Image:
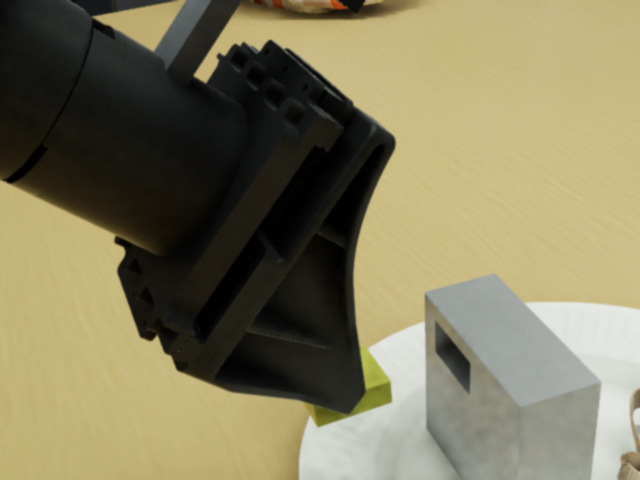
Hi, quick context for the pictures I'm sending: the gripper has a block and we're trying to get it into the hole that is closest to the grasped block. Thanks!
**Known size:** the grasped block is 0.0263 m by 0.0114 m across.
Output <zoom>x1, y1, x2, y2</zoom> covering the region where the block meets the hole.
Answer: <zoom>350, 250, 520, 420</zoom>
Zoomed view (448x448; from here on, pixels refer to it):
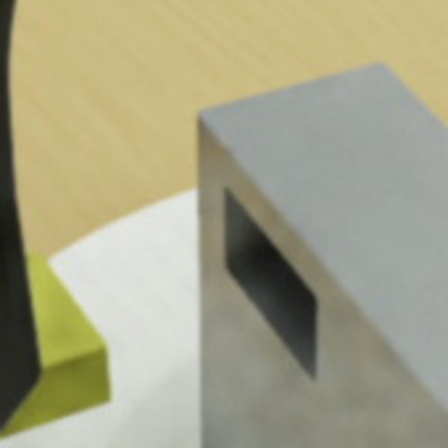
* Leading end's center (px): (75, 324)
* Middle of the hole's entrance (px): (269, 282)
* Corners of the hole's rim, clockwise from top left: (224, 184), (317, 298), (315, 384), (225, 267)
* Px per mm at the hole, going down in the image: 6.5
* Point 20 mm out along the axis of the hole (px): (151, 316)
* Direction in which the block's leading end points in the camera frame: [0.93, -0.26, 0.25]
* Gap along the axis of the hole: 32.2 mm
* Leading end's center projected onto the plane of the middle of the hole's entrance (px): (267, 269)
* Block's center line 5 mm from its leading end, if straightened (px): (45, 333)
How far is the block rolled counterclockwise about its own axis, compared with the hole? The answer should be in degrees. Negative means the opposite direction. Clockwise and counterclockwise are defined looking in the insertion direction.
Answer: 2
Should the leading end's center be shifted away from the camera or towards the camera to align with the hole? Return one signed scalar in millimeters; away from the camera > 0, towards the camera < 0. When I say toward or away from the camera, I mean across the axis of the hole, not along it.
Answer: 0.8
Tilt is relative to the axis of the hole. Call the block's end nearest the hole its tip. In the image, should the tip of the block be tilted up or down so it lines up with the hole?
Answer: down
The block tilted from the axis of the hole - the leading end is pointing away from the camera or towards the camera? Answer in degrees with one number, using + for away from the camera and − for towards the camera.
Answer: -1
